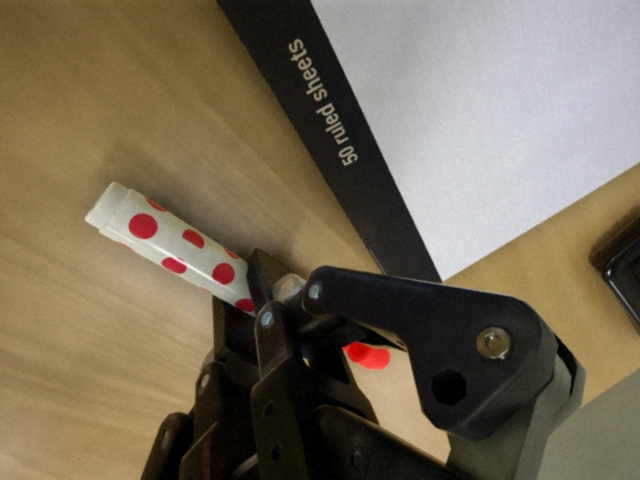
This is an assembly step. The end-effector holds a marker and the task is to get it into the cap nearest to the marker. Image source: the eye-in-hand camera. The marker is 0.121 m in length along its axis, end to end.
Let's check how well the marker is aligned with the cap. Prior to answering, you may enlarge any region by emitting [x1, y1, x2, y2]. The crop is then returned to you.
[290, 290, 390, 390]
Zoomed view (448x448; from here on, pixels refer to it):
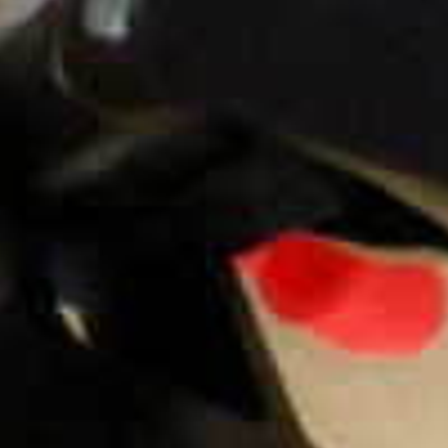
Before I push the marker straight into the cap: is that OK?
Not yet. Move the marker 4 mm toward the top of the picture and 4 mm further from the camera. Then slide it straight in.
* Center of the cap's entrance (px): [311, 247]
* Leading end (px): [247, 253]
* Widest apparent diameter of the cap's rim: 118 px
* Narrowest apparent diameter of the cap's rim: 84 px
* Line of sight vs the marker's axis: 46 degrees
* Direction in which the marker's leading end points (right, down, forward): [0.67, 0.53, 0.51]
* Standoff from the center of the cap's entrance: 12 mm
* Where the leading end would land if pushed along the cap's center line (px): [315, 292]
